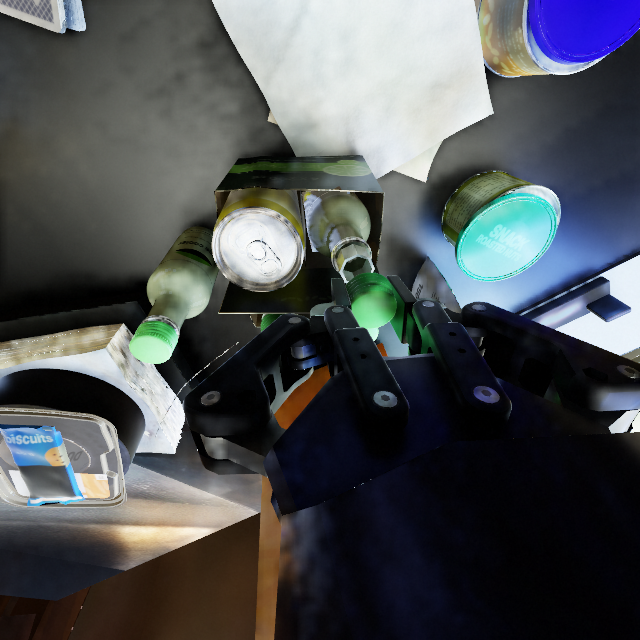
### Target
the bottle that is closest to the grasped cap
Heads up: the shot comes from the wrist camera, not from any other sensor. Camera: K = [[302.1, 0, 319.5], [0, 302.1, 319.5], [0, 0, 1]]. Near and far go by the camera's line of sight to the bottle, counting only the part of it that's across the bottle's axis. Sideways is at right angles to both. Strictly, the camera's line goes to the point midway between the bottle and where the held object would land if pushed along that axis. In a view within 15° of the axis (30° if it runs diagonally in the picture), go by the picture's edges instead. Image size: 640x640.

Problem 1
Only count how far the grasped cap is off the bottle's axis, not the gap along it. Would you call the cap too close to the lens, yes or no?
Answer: No
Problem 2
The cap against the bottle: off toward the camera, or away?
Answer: away
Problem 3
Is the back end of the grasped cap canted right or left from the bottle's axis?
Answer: Left
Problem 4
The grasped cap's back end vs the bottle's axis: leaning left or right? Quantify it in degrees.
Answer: Left, 4°
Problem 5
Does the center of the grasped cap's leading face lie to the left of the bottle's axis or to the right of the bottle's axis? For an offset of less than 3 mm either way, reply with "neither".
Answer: neither
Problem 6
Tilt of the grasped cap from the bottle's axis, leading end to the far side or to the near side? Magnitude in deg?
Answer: Near side, 3°
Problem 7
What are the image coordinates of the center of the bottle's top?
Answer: (357, 270)
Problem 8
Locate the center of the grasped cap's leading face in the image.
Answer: (366, 291)
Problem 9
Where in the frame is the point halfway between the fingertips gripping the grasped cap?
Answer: (363, 291)
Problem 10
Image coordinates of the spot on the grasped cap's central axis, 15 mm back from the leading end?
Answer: (371, 308)
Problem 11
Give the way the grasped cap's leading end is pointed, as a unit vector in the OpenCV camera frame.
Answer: [-0.05, -0.66, 0.75]
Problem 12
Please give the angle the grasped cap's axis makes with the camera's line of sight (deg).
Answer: 38°
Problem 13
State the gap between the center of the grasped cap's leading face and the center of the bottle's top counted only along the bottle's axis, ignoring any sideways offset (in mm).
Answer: 19.3 mm
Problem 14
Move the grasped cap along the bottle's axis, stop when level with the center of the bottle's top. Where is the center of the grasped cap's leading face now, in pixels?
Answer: (359, 273)
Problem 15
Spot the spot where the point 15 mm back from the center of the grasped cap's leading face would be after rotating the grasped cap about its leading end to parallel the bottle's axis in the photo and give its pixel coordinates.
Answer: (373, 307)
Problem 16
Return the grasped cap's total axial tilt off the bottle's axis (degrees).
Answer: 5°
